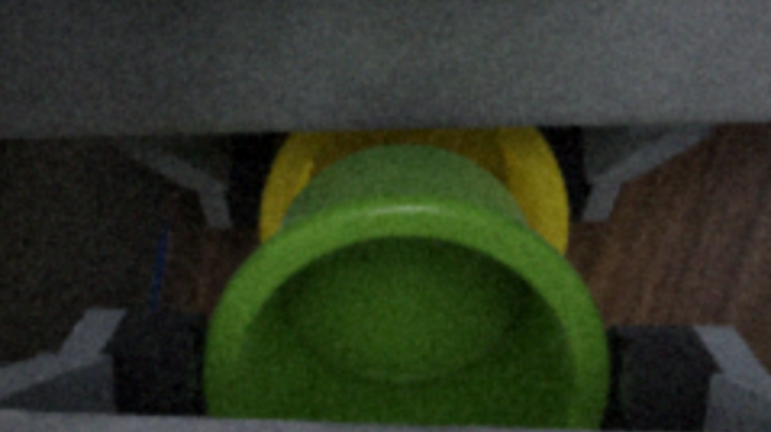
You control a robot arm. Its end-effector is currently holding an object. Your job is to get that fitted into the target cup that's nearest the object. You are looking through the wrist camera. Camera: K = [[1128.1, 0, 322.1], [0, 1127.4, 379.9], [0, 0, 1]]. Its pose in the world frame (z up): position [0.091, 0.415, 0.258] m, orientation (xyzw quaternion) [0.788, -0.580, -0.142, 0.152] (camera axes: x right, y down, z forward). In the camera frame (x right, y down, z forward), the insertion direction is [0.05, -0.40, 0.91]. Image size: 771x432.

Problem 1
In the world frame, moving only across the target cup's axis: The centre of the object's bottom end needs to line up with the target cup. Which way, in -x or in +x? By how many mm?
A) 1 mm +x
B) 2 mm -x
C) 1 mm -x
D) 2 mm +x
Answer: B
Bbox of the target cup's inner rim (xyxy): [288, 107, 539, 349]
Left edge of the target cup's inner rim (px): (288, 244)
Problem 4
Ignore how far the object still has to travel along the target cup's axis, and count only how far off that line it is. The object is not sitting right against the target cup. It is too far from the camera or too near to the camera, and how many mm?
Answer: Too near to the camera, by 4 mm.
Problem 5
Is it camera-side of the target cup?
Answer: Yes.
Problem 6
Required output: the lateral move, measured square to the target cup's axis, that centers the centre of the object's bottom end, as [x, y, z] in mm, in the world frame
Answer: [-2.4, -3.3, 0.0]
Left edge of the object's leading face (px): (274, 277)
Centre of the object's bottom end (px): (402, 268)
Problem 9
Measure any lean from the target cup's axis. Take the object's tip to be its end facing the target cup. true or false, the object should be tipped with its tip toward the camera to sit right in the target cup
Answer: false
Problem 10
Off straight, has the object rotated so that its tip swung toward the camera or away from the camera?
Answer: Toward the camera
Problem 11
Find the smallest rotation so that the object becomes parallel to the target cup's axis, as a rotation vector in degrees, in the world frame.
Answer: [-1, 6, 0]
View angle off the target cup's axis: 17 degrees
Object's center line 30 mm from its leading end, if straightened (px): (406, 342)
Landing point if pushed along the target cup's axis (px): (399, 216)
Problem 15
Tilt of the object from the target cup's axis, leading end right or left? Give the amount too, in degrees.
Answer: Right, 1 degree
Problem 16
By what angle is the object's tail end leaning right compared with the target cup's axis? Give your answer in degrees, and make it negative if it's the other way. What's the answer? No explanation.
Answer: -1
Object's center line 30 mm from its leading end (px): (403, 364)
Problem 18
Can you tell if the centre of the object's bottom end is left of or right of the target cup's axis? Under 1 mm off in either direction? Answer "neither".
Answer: Left
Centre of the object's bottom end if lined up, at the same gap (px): (418, 289)
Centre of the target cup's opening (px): (413, 234)
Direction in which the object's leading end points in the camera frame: [0.06, -0.50, 0.86]
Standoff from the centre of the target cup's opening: 29 mm
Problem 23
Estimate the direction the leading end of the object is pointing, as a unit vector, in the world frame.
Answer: [0.11, 0.02, -0.99]
